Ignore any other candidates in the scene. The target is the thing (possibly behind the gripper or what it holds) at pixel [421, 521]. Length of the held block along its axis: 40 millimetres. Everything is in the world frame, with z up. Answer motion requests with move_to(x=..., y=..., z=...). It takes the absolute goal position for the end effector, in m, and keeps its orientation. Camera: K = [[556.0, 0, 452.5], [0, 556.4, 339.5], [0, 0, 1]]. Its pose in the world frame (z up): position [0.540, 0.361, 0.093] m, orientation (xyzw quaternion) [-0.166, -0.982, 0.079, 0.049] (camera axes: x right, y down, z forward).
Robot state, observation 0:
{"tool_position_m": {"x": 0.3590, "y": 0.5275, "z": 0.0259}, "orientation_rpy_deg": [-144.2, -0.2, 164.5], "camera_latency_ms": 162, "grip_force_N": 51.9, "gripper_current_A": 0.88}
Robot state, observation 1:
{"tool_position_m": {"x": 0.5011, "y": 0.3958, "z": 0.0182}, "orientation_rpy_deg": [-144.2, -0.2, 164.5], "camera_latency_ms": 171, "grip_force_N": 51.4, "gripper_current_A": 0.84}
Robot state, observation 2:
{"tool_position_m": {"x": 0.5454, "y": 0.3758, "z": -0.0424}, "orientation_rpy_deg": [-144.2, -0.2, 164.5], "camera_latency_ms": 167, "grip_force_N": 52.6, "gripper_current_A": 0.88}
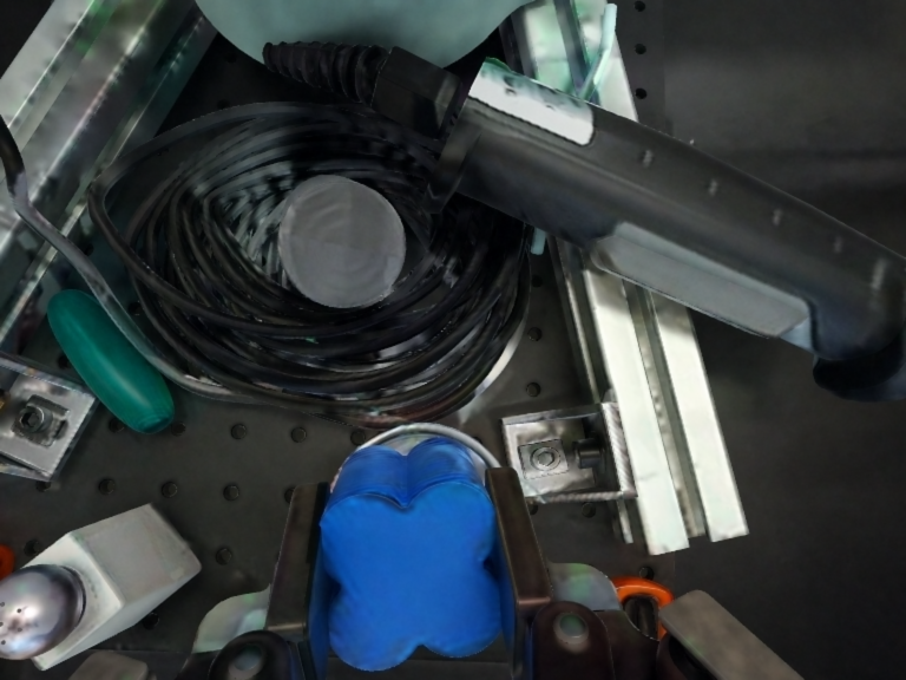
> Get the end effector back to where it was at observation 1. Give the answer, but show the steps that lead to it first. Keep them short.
Now at {"x": 0.5454, "y": 0.3758, "z": -0.0424}
Move by {"x": -0.0443, "y": 0.0200, "z": 0.0606}
x: 0.5454 - 0.0443 = 0.5011
y: 0.3758 + 0.0200 = 0.3958
z: -0.0424 + 0.0606 = 0.0182
=> move_to(x=0.5011, y=0.3958, z=0.0182)
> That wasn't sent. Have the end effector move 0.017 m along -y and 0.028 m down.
move_to(x=0.5454, y=0.3588, z=-0.0704)
